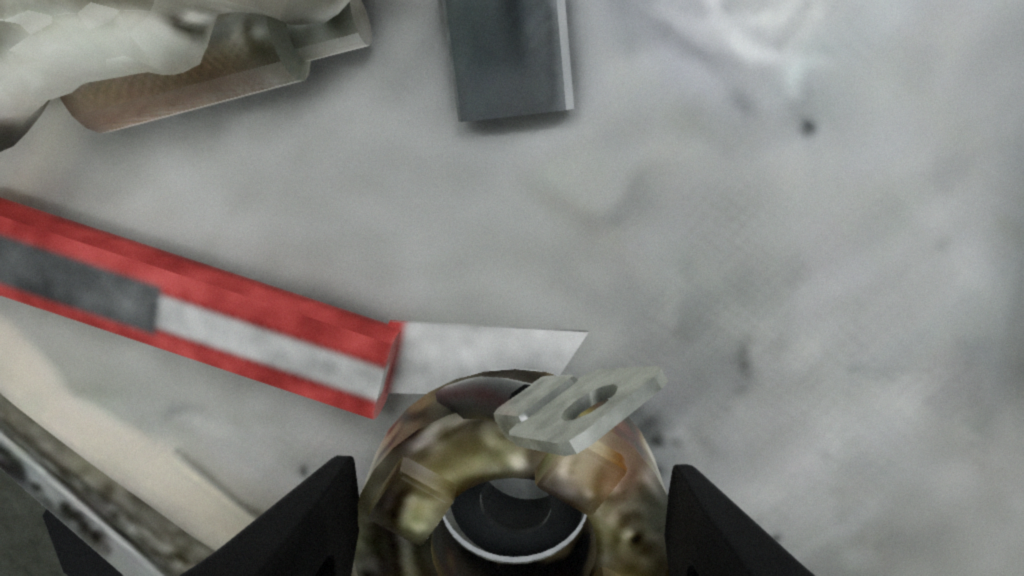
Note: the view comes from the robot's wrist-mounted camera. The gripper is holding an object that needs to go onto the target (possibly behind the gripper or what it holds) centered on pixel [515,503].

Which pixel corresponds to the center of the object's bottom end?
[514, 495]

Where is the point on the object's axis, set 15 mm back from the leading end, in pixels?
[513, 549]

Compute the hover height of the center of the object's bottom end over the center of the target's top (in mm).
3

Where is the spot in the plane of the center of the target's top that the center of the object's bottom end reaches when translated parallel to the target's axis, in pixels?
[516, 485]

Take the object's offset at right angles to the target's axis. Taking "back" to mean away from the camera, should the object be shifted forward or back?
back

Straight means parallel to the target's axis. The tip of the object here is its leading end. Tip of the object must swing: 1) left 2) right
2

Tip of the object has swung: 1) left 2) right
1
